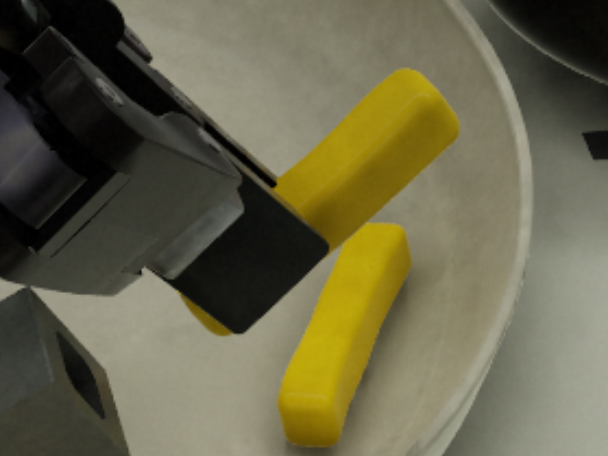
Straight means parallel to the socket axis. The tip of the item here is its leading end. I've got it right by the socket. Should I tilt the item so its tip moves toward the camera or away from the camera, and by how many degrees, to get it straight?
Tip away from the camera, 4°
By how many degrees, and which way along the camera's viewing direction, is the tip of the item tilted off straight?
4° toward the camera
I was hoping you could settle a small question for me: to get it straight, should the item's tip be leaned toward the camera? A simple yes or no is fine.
No
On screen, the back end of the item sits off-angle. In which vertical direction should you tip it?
Down
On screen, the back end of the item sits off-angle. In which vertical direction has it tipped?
Up
